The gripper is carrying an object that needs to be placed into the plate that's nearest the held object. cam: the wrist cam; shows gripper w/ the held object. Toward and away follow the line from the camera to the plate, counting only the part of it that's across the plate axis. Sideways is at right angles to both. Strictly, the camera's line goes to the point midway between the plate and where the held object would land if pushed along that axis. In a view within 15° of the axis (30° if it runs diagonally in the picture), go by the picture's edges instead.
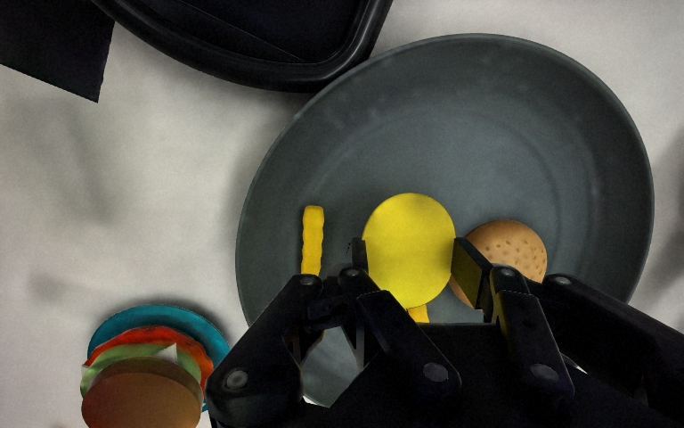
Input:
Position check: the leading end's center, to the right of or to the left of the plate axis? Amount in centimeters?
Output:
1.25 cm left

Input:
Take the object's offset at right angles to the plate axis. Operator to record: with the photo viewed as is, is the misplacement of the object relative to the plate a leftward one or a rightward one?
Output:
Leftward

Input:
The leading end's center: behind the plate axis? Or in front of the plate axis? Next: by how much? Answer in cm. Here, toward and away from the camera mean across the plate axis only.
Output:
2.93 cm in front

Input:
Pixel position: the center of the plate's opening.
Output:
(451,272)

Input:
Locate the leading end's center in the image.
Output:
(407,252)

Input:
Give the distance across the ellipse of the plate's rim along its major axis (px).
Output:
429

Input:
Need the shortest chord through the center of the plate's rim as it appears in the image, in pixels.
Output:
365

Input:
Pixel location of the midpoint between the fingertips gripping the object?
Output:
(406,251)

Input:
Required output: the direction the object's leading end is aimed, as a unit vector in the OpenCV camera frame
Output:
[-0.02, -0.30, 0.95]

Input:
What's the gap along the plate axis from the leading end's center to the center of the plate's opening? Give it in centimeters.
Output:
0.19 cm

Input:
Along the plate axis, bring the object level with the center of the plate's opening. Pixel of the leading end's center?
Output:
(406,251)
